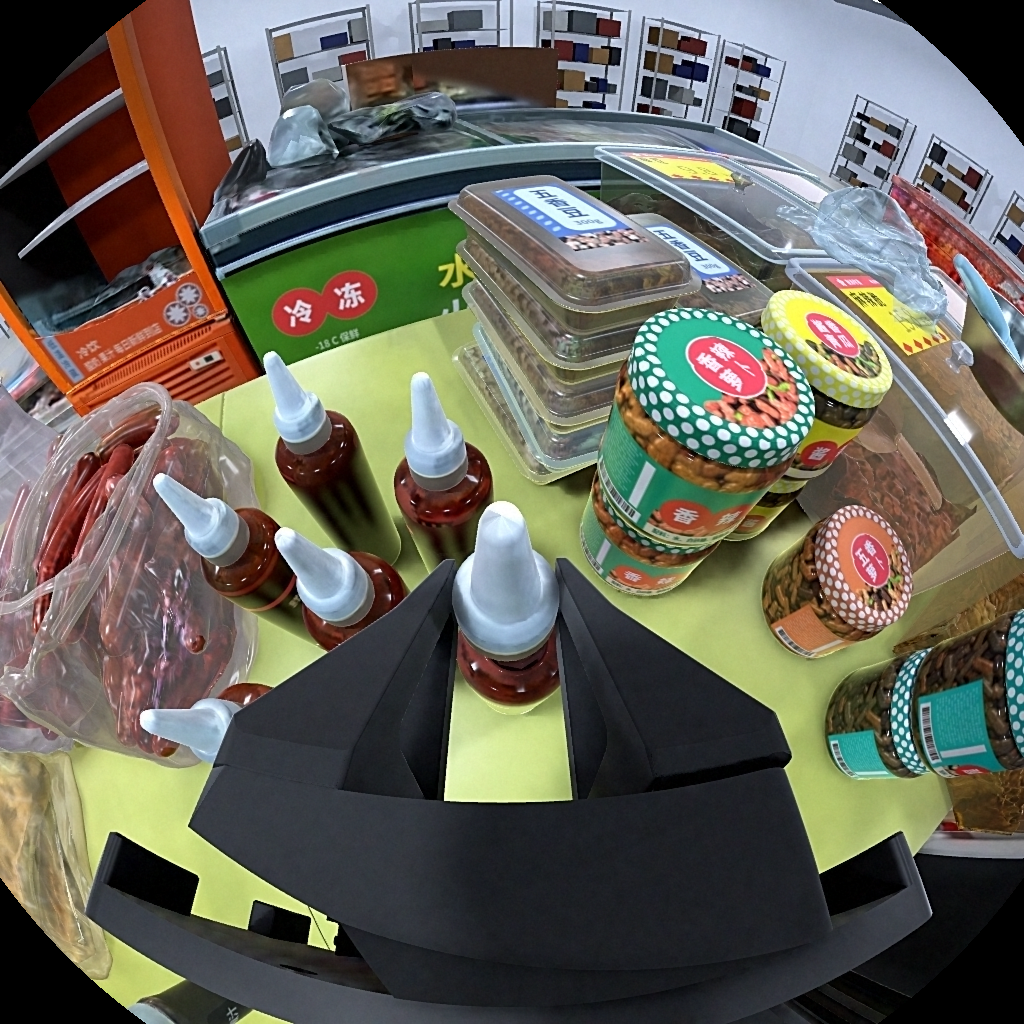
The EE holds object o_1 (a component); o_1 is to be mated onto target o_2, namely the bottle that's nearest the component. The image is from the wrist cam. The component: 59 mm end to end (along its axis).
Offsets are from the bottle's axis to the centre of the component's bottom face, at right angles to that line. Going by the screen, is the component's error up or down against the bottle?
The error is down on the screen.
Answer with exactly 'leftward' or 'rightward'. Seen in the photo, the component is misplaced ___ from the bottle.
leftward
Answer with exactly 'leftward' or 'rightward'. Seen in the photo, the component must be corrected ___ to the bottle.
rightward
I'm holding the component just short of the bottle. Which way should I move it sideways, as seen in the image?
Right.
